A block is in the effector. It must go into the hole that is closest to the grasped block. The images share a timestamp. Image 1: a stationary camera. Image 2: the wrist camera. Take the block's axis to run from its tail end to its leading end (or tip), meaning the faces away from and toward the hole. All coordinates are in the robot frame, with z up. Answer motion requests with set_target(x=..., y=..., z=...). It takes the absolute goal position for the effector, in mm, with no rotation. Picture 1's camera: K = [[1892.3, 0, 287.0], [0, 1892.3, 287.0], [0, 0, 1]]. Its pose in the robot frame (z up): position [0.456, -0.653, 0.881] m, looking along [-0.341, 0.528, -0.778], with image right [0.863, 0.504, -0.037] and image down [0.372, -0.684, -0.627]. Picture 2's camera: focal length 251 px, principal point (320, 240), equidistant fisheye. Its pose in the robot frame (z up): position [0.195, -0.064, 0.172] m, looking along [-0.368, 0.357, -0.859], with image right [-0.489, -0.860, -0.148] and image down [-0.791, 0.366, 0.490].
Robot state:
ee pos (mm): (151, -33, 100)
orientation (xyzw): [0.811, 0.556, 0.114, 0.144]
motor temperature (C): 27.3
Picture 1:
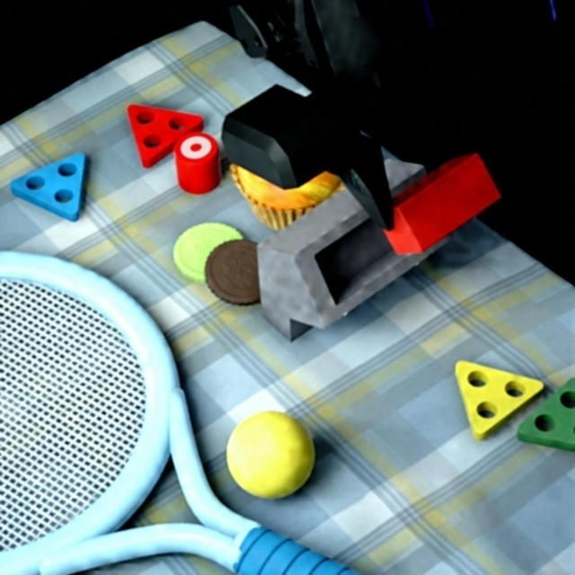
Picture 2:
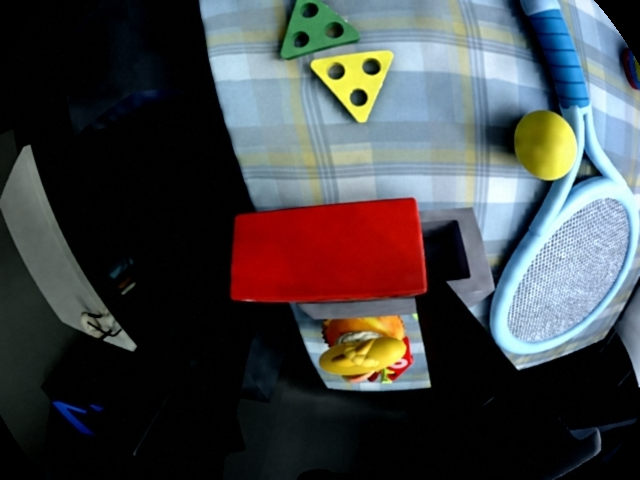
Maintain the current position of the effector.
set_target(x=151, y=-33, z=100)
